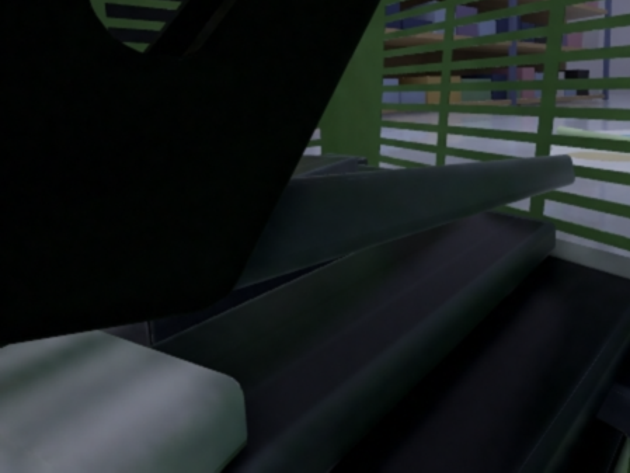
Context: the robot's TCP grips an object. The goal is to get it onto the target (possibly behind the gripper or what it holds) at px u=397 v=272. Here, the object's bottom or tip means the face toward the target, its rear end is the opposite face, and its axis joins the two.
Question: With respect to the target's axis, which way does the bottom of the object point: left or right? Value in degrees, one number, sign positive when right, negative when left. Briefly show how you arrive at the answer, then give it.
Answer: Bottom at [422, 215]
10 mm back along its center line: [415, 162]
If it were straight, that would be at [420, 163]
The difference has a component of 4.9 px left
At about 5.36 px/mm, that's 4.9 / 5.36 = 0.9 mm
Its rear end leans asin(0.9 / 10) = 5° that way, so its bottom points right
So: 5
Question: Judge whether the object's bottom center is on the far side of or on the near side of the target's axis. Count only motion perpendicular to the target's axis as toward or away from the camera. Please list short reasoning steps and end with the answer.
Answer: Bottom at [422, 215], target at [397, 272]
Gap along the axis ≈ 12.0 mm
Pushed straight on, it lands at [424, 276]
Its miss has a component of 5.4 px to the near side
Scale that way ≈ 2.49 px/mm
Offset = 5.4 / 2.49 = 2.2 mm
So: near side
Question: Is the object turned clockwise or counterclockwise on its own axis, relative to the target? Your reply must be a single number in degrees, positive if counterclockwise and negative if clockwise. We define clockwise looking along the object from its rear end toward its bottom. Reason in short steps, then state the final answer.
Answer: Across its bottom, its midline runs from [363, 220] to [498, 209]
Matched to the target, that would run from [365, 219] to [496, 210]
So it's rolled about 2° counterclockwise
So: 2
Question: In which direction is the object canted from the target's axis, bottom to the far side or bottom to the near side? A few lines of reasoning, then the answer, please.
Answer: Bottom at [422, 215]
10 mm back along its center line: [415, 162]
If it were straight, that would be at [420, 163]
The difference has a component of 2.5 px to the far side
At about 1.04 px/mm, that's 2.5 / 1.04 = 2.4 mm
Its rear end leans asin(2.4 / 10) = 14° that way, so its bottom points to the near side
So: near side
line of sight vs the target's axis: 63°
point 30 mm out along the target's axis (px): [391, 119]
